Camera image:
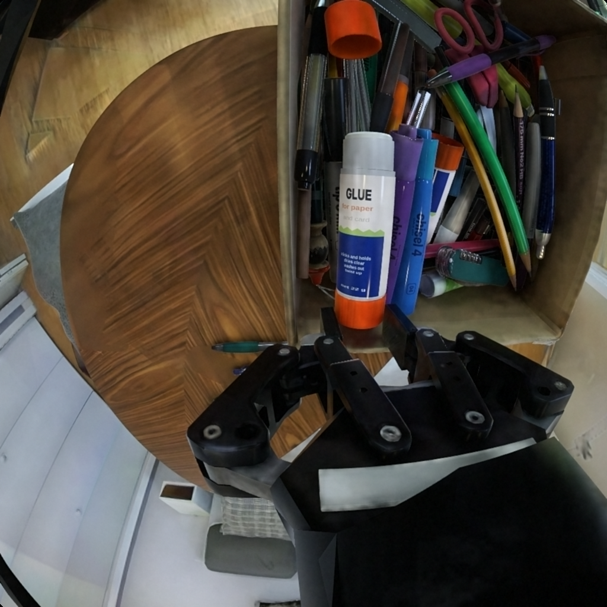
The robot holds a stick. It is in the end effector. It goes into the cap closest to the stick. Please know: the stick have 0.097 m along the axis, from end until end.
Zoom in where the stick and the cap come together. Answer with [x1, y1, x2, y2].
[160, 0, 510, 350]
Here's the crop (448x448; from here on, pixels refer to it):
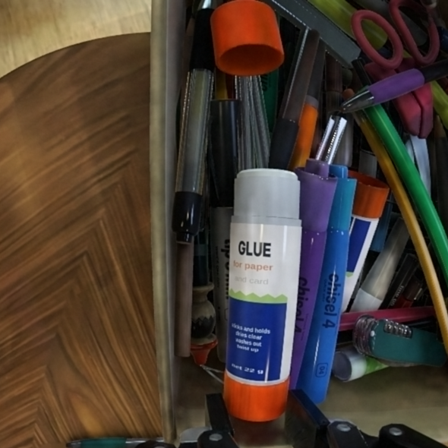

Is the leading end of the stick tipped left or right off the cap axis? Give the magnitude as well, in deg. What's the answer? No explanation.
right, 6 degrees

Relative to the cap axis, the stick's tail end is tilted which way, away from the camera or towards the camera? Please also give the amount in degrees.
away, 7 degrees

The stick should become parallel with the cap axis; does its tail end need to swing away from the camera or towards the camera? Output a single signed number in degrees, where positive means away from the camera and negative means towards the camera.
-7

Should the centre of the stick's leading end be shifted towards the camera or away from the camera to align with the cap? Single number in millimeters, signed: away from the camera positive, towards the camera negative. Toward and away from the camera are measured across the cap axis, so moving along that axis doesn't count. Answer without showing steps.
0.2
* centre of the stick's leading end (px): (267, 172)
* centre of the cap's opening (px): (250, 60)
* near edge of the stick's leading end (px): (266, 167)
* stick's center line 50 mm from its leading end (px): (264, 302)
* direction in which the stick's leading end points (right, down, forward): [-0.01, -0.92, -0.40]
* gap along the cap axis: 52.0 mm
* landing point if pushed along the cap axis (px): (250, 60)
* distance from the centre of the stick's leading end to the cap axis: 0.2 mm
